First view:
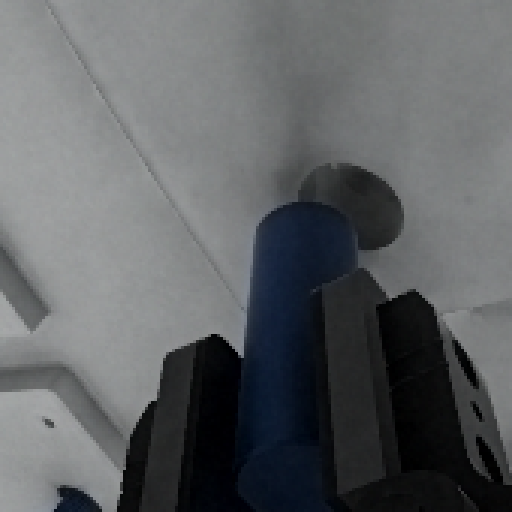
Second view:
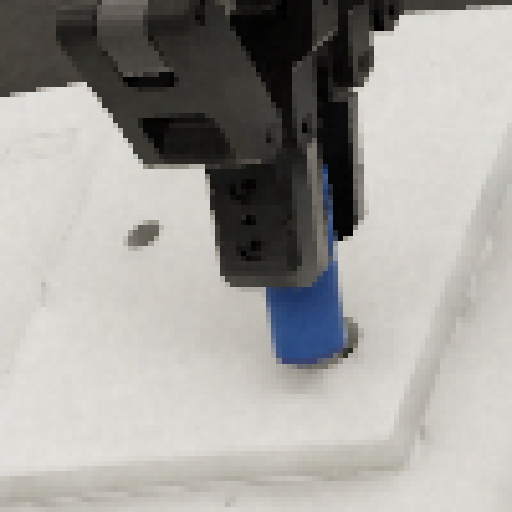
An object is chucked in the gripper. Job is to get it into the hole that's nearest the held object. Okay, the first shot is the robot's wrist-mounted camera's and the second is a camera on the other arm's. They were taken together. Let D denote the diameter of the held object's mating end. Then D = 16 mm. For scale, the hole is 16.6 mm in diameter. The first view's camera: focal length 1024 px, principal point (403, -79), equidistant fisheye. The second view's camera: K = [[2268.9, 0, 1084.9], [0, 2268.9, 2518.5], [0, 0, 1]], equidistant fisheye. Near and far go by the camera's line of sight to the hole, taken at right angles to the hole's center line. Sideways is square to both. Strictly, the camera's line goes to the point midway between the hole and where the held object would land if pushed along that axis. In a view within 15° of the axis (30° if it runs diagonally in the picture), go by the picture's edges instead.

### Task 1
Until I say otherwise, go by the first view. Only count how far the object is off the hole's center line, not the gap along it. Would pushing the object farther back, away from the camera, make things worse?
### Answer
Yes

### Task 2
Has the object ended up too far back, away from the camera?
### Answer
Yes

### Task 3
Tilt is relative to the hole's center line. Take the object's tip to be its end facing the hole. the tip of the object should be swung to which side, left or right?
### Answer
right

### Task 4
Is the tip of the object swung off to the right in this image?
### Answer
No.

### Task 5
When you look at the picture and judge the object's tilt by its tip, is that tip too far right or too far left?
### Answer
The tip is too far left.

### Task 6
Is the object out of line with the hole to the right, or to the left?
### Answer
left

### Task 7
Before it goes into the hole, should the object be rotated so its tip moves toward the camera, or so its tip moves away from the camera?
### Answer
It should be rotated so its tip moves toward the camera.

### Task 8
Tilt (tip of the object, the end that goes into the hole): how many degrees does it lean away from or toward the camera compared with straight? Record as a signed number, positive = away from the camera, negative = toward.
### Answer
13°
